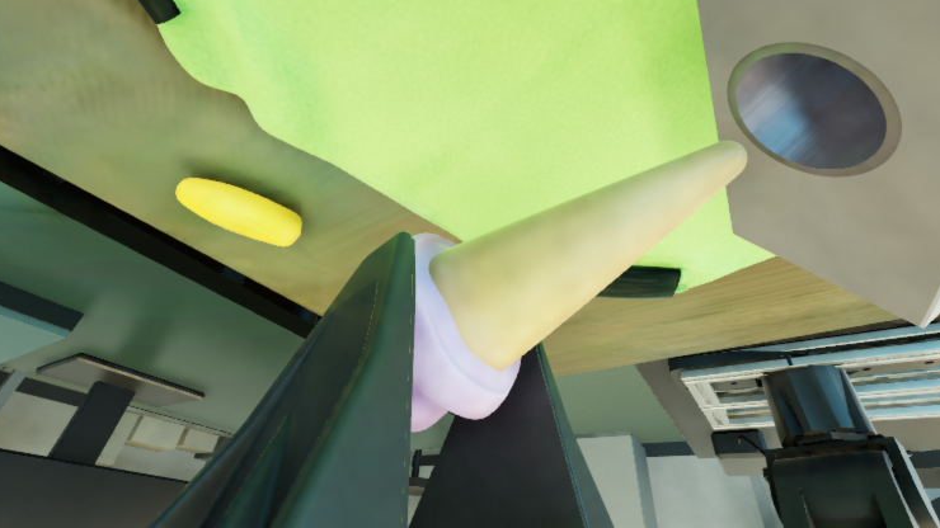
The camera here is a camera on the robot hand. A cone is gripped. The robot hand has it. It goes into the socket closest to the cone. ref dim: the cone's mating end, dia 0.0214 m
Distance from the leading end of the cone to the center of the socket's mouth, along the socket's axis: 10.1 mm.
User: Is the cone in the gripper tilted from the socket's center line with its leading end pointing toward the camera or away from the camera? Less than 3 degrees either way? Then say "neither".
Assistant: Toward
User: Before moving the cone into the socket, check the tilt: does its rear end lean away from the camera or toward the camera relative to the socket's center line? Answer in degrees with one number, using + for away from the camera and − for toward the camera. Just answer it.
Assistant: 21
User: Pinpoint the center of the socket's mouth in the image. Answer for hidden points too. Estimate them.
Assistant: (801, 115)
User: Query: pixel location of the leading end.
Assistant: (744, 148)
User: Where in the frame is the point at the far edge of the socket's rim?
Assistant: (765, 146)
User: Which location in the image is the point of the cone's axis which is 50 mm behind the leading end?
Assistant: (497, 293)
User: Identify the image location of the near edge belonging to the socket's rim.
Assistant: (850, 71)
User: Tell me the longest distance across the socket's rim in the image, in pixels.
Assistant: 156 px
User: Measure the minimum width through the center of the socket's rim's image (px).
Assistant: 107 px
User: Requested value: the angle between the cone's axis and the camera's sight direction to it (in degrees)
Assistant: 80 degrees
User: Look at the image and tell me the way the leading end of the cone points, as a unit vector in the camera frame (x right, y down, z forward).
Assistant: [0.77, -0.50, -0.40]
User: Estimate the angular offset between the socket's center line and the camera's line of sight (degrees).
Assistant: 52 degrees
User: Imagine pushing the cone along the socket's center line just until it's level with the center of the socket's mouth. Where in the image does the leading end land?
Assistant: (791, 105)
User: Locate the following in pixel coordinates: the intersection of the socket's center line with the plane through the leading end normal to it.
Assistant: (754, 158)
